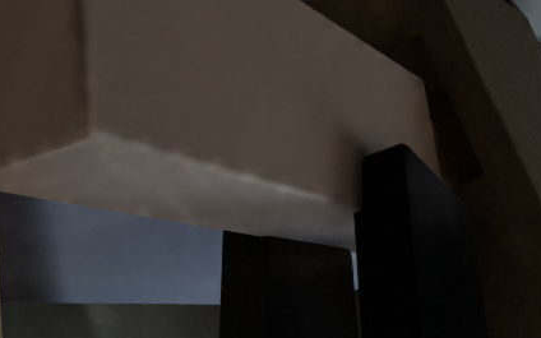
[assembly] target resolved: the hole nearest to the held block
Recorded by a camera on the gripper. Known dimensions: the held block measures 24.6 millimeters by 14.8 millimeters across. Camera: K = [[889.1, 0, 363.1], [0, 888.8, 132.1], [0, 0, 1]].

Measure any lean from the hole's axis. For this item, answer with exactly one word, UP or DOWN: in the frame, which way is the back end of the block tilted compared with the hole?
UP
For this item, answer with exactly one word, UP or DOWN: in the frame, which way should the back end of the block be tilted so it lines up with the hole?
DOWN
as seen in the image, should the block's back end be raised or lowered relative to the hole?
it should be lowered.
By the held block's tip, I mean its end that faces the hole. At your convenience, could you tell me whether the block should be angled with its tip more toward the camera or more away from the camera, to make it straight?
Away
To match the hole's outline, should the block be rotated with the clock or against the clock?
against
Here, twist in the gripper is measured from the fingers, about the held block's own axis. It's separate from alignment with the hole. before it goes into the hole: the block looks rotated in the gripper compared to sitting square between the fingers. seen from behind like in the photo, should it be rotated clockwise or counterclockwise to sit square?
counterclockwise
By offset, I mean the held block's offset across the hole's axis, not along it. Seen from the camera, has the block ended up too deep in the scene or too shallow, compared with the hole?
Too shallow
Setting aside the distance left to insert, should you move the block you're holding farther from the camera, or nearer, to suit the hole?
Farther
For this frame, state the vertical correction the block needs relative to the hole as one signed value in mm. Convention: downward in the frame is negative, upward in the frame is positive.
+7.0 mm
